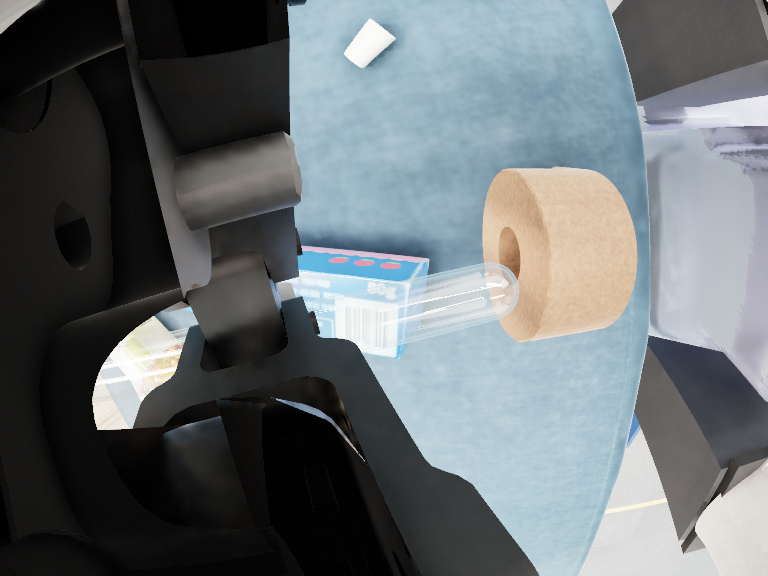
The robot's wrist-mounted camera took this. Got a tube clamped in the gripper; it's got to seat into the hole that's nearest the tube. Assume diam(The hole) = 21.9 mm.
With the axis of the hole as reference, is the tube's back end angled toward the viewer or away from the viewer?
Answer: Toward

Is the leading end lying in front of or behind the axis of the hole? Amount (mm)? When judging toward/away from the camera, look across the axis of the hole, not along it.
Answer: In front, 6 mm

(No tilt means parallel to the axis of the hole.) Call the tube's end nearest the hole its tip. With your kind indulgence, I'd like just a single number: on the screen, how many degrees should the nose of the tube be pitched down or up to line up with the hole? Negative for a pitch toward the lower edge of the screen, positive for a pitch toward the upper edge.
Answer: -7°

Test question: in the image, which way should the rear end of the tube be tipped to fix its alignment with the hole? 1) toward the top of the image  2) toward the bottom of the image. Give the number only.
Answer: 1

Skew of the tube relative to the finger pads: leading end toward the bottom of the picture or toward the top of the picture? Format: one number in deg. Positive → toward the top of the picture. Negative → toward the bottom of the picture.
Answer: 0

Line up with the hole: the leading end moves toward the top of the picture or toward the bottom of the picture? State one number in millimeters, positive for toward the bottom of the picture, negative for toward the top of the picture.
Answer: -11
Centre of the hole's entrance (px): (508, 255)
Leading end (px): (515, 285)
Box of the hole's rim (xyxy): [498, 226, 520, 285]
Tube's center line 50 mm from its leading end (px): (377, 318)
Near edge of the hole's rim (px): (520, 253)
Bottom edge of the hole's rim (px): (511, 285)
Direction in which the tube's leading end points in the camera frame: [0.97, -0.21, 0.13]
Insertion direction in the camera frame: [0.99, -0.10, 0.02]
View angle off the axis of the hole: 68°
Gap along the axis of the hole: 1 mm
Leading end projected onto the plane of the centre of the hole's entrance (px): (517, 284)
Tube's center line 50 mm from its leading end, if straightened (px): (373, 299)
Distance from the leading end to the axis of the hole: 12 mm
